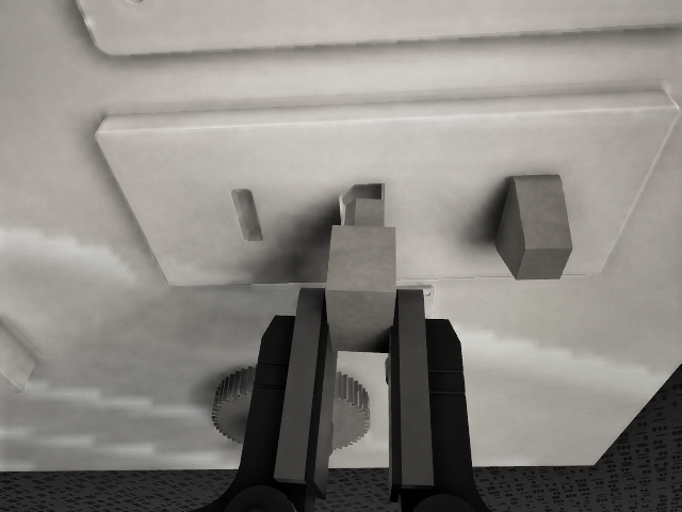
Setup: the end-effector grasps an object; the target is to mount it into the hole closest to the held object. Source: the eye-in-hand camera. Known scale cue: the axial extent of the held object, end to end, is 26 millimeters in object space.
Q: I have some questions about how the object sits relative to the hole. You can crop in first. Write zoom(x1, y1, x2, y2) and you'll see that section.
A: zoom(240, 150, 500, 410)
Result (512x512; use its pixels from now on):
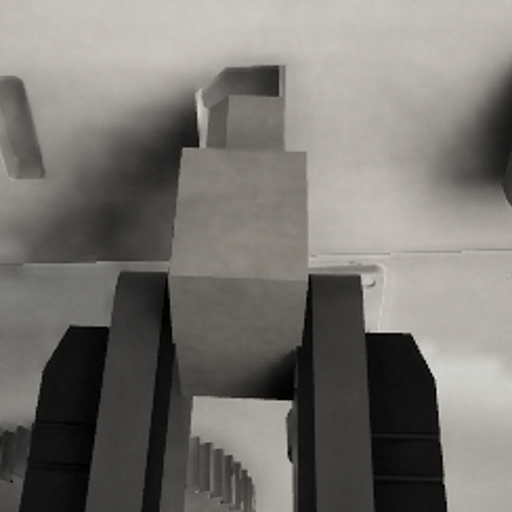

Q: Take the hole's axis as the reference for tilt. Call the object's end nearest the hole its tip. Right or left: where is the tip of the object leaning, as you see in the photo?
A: right

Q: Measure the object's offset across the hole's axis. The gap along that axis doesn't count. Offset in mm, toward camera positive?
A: 2.2 mm

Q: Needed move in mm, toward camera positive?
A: -2.2 mm
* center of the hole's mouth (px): (241, 129)
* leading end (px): (245, 149)
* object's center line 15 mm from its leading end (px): (241, 254)
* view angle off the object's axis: 46°
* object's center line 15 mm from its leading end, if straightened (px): (249, 251)
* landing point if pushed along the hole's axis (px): (244, 115)
